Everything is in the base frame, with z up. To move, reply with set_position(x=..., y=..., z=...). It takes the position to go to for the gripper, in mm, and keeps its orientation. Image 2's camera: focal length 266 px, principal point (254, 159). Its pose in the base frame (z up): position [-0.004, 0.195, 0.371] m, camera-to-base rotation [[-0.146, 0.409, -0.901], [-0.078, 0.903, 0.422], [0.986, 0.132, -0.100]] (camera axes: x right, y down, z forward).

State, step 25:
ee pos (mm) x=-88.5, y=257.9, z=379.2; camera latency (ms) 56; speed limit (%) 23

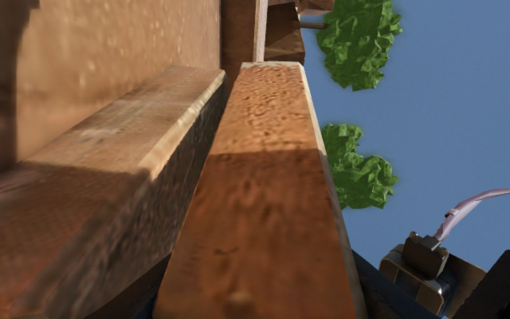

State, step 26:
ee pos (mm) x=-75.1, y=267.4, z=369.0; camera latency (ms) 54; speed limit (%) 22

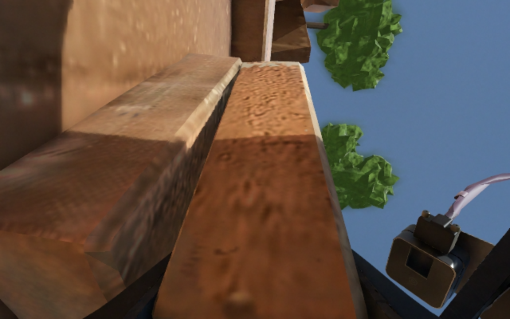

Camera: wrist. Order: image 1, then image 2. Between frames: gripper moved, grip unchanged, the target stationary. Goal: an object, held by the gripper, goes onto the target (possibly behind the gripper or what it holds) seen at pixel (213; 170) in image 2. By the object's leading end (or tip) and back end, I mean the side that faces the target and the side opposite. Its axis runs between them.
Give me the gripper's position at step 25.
x=-88.5, y=257.9, z=379.2
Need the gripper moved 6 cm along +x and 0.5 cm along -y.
set_position(x=-15.1, y=262.4, z=369.0)
